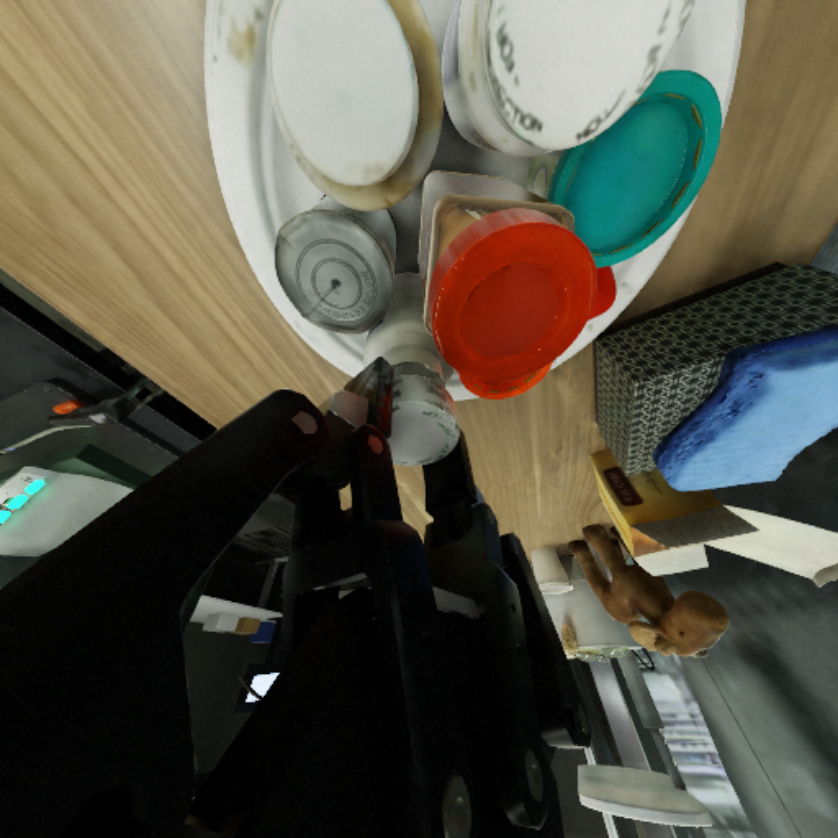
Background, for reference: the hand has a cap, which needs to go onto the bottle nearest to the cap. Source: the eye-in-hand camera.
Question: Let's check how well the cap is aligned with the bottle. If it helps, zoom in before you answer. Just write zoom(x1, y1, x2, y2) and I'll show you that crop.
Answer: zoom(320, 300, 490, 470)
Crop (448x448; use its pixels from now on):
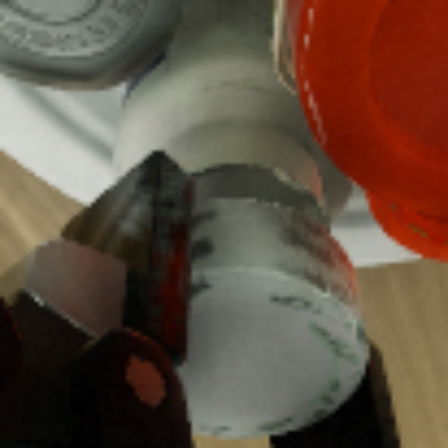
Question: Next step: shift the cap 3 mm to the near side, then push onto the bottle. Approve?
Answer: Yes. It's already straight, so go ahead.
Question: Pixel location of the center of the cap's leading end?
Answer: (237, 285)
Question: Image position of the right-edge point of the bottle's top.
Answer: (331, 241)
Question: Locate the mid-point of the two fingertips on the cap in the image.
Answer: (234, 279)
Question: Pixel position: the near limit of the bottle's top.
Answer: (236, 162)
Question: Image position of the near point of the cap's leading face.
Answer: (237, 192)
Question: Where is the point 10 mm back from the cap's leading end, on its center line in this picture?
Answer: (236, 331)
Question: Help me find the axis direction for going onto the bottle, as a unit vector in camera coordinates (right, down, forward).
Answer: [-0.02, -0.72, 0.69]
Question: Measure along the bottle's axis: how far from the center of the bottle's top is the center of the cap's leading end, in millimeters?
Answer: 8 mm
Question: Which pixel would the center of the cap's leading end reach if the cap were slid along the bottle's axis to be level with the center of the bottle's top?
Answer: (237, 253)
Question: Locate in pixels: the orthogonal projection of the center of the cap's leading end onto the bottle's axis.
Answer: (237, 273)
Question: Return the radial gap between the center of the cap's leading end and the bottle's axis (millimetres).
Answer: 3
